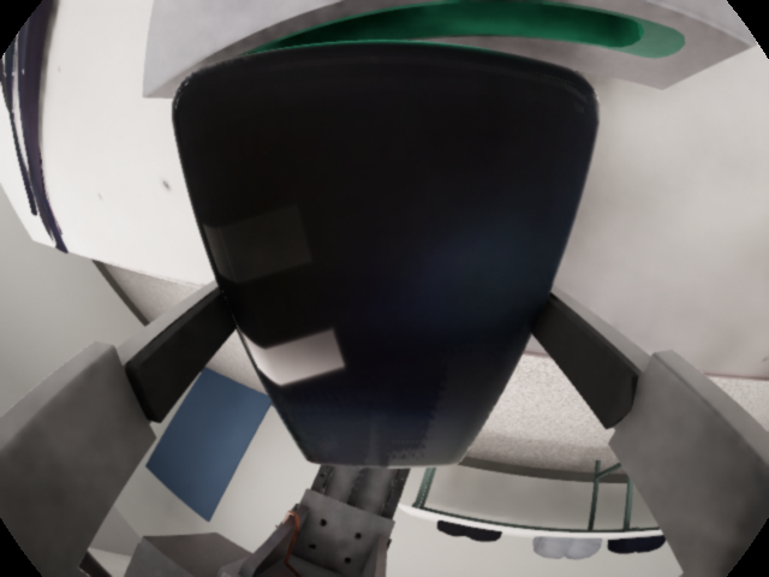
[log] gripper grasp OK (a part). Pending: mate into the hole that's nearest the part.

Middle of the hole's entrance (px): (381,28)
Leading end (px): (385,40)
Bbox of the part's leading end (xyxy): [177, 68, 595, 73]
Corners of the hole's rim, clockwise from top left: (196,79), (654,25), (628,51), (233,84)
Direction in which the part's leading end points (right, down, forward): [0.01, -0.78, -0.63]
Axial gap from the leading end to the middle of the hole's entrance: 2 mm
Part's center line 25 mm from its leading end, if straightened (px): (387,180)
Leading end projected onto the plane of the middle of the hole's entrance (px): (385,30)
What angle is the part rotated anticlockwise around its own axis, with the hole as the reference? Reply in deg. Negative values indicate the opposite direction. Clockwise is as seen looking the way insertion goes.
-21
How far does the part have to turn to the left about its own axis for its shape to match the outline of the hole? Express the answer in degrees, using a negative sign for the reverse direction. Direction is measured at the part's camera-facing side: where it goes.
21
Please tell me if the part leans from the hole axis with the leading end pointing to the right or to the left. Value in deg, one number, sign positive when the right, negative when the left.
1
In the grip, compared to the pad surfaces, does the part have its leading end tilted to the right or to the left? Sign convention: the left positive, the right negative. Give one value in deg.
1
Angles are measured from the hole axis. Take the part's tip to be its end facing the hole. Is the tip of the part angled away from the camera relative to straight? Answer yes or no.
no
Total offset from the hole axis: 1 mm
